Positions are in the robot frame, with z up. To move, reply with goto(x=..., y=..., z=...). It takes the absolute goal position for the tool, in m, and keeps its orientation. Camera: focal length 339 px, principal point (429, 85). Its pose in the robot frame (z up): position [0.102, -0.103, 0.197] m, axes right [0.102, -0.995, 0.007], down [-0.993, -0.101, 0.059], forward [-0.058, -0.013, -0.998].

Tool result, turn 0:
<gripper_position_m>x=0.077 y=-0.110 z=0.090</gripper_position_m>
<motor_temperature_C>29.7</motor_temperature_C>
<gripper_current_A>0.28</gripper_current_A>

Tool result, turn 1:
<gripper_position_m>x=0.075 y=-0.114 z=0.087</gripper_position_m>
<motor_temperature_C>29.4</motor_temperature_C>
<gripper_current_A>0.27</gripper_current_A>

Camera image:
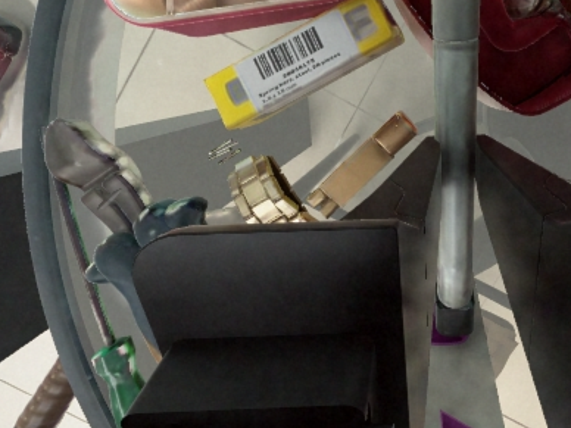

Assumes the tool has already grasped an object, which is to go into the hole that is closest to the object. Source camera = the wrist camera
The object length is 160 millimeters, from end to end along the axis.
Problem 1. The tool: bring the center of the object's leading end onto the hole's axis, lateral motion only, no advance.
goto(x=0.075, y=-0.110, z=0.086)

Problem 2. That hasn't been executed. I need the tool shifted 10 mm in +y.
goto(x=0.075, y=-0.104, z=0.087)

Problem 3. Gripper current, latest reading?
0.27 A
